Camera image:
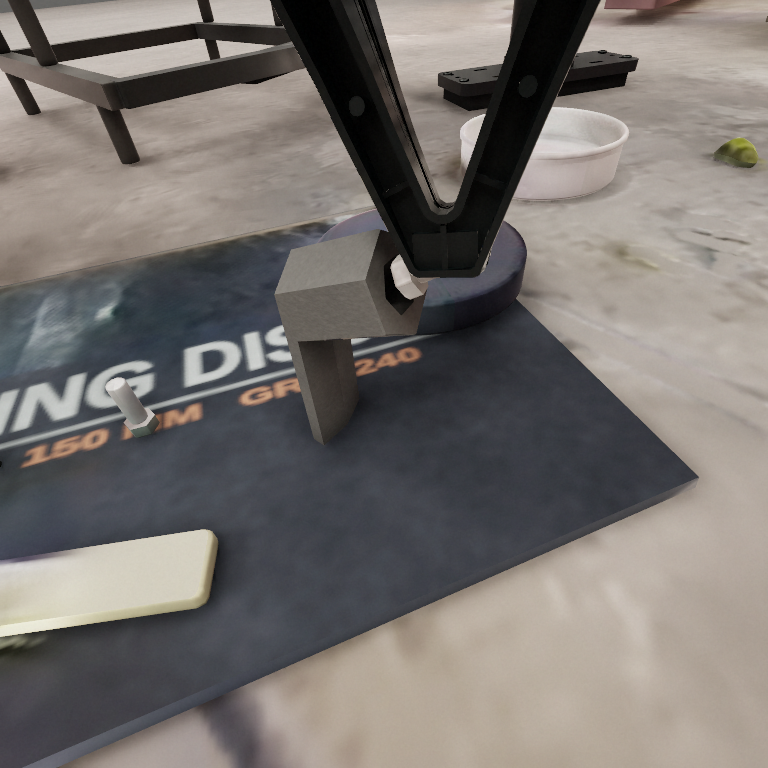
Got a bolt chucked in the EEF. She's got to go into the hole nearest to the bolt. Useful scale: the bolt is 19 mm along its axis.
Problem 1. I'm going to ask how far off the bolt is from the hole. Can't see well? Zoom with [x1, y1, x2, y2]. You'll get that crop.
[330, 230, 450, 350]
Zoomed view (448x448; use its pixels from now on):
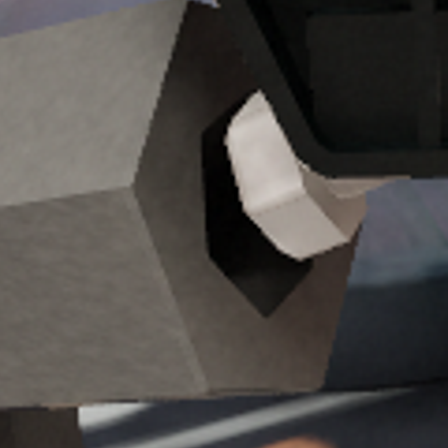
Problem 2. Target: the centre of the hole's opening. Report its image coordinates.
x=259, y=204
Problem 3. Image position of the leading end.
x=264, y=181
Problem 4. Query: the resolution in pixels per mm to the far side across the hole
8.8
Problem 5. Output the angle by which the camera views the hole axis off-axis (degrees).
58
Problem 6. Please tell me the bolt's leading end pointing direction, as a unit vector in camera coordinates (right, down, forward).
[-0.84, 0.24, 0.49]
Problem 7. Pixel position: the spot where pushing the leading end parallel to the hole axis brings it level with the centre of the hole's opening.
x=209, y=190
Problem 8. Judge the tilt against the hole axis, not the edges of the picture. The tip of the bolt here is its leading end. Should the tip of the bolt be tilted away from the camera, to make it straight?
Yes
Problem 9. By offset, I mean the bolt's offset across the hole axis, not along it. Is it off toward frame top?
Yes
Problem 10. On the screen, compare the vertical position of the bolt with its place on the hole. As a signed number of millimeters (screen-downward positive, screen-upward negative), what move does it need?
+1.2 mm
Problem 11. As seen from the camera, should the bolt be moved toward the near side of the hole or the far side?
far
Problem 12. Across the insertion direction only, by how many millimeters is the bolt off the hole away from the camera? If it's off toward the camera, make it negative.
-5.2 mm
